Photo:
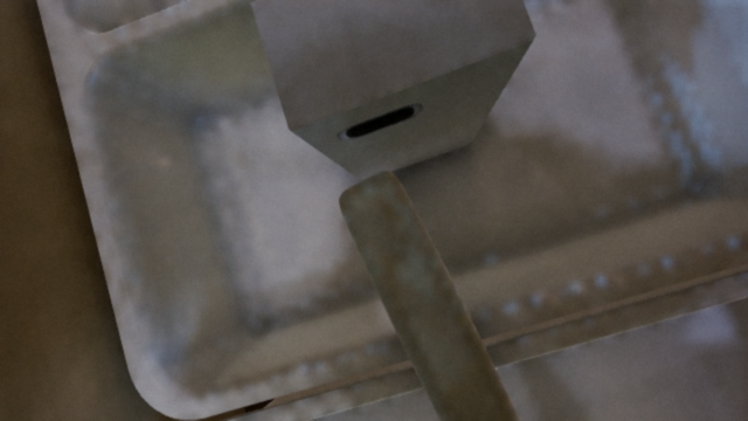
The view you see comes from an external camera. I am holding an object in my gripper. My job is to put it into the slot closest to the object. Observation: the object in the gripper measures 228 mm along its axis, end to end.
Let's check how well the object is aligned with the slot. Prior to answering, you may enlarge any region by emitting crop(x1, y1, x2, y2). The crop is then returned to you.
crop(210, 71, 560, 421)
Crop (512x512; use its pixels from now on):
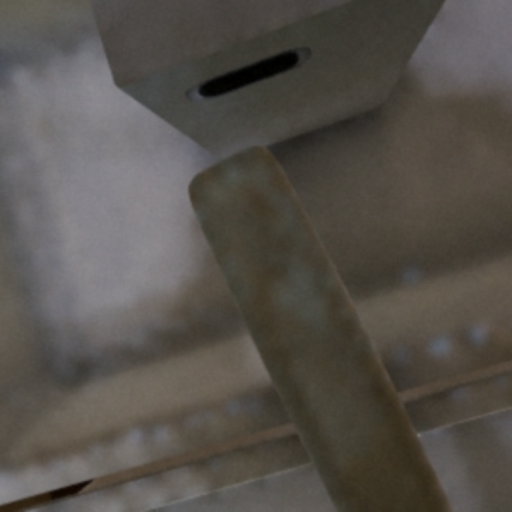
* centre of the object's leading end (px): (223, 160)
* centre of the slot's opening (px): (248, 76)
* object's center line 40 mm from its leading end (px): (349, 420)
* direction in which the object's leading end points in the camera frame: [-0.42, -0.88, 0.23]
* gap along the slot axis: 12.8 mm
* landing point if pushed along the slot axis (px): (198, 82)
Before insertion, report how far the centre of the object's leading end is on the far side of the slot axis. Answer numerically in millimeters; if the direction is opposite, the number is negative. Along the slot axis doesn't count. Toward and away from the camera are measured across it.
-4.4
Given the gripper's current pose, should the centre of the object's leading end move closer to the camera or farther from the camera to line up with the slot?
farther
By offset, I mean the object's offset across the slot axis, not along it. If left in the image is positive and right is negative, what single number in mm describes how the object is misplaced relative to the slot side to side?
+7.8 mm
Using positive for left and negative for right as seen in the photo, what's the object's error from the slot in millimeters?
+7.8 mm
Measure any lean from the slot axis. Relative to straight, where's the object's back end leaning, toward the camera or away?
It's leaning toward the camera.
